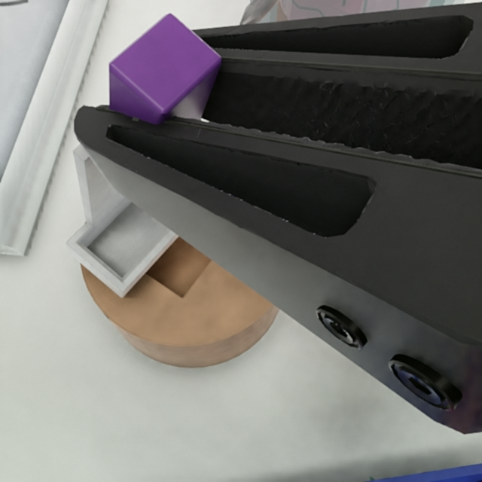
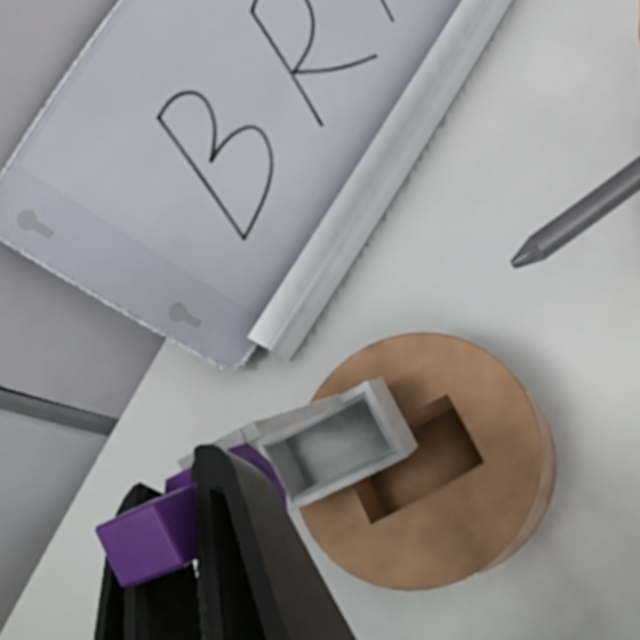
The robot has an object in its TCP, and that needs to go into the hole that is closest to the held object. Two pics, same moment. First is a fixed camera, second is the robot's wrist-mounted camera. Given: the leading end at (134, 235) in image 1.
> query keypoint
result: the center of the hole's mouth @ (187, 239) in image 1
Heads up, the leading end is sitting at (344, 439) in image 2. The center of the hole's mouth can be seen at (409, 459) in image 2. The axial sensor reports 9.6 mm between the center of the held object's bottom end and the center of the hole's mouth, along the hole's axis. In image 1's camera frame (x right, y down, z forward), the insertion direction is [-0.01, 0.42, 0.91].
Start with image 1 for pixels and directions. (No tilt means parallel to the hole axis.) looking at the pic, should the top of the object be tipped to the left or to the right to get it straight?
left
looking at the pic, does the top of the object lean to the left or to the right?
right
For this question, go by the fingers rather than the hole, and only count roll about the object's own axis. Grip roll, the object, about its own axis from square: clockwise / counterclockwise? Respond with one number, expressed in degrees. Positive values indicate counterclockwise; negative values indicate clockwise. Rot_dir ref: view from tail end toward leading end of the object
-5.2
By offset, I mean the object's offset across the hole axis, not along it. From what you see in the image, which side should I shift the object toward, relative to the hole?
The right
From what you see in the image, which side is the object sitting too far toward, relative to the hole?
The left
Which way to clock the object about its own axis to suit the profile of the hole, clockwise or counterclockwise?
counterclockwise
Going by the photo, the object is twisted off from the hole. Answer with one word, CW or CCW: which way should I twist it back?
CCW
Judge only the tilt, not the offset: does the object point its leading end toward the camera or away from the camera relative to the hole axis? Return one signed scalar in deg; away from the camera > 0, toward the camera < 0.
15.3
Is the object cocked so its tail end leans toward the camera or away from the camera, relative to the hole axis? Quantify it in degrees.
toward, 15.3°
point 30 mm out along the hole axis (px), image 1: (179, 198)
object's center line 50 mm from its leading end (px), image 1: (143, 188)
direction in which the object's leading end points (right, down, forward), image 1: [-0.25, 0.23, 0.94]
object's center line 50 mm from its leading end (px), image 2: (279, 475)
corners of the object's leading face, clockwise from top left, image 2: (274, 432), (381, 376), (418, 446), (308, 498)
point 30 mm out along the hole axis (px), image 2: (371, 449)
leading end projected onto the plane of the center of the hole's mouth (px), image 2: (357, 443)
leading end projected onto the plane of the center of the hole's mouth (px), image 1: (139, 246)
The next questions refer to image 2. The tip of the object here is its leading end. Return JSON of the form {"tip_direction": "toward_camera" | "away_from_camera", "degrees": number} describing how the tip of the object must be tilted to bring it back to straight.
{"tip_direction": "toward_camera", "degrees": 11.4}
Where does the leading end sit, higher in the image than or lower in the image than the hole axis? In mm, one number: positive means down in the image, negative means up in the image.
-0.5
